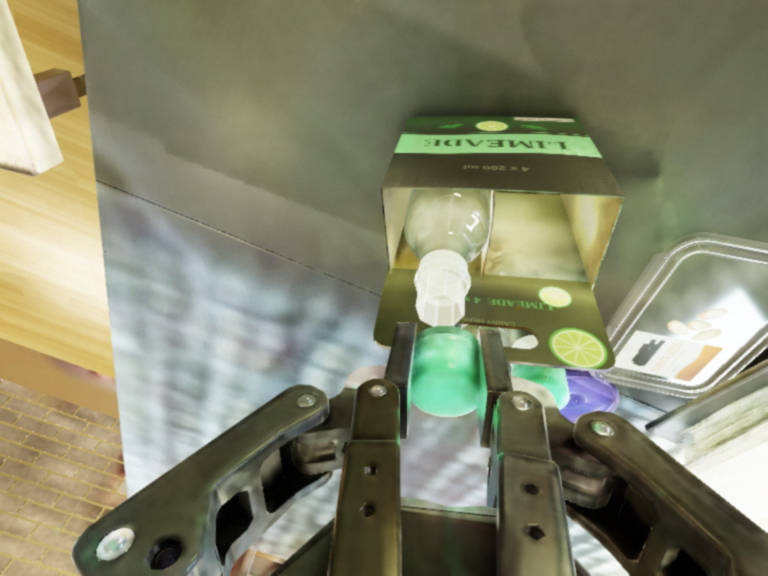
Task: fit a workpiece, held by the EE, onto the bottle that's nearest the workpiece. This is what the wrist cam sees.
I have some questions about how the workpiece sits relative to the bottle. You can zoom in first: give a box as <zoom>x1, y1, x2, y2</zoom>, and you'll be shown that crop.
<zoom>350, 250, 540, 440</zoom>
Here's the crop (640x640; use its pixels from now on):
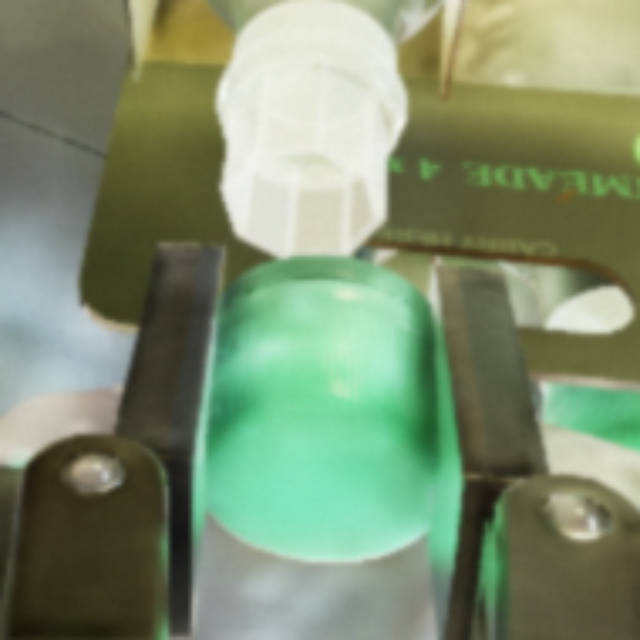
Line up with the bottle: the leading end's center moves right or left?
left
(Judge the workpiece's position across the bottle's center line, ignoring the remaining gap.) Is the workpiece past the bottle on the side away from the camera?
No
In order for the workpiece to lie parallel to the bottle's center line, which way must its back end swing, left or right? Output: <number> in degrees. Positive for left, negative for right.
1
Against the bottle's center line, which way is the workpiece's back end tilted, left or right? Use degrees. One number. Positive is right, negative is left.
1
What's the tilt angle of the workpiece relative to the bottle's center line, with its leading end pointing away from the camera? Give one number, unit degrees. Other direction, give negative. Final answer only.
1
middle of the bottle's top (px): (303, 205)
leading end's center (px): (324, 336)
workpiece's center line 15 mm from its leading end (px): (319, 445)
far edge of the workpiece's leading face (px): (318, 411)
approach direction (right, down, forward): [0.16, -0.64, 0.75]
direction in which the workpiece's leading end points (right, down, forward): [0.15, -0.62, 0.77]
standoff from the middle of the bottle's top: 27 mm
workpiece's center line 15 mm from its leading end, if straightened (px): (318, 447)
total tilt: 1°
